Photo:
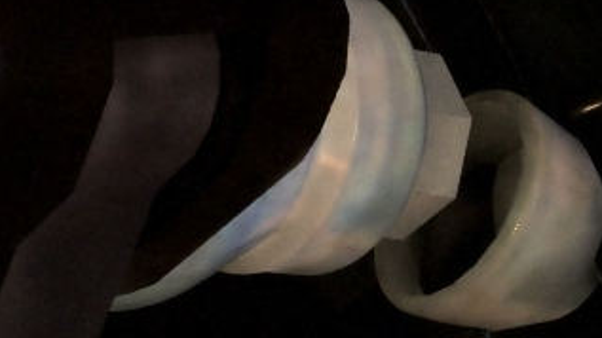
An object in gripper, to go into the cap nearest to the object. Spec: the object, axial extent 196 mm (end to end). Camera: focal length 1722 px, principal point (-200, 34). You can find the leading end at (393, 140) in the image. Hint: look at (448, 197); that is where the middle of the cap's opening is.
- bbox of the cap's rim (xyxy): [381, 101, 523, 295]
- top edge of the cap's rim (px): (498, 102)
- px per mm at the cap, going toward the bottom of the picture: 7.7
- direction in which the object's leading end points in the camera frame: [0.89, 0.14, 0.43]
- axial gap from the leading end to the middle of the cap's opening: 9 mm
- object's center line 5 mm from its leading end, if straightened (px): (362, 124)
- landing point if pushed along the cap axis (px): (447, 166)
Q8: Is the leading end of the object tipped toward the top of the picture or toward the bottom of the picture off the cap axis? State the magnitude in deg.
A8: 13 degrees up
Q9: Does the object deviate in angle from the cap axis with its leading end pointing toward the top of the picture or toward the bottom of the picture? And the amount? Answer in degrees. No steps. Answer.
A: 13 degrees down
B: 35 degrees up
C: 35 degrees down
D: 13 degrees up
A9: D
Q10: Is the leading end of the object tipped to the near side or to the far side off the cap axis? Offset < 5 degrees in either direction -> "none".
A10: far side
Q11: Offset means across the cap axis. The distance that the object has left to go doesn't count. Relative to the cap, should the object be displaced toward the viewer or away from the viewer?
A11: Toward the viewer
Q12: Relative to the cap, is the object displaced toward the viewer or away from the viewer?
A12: Away from the viewer
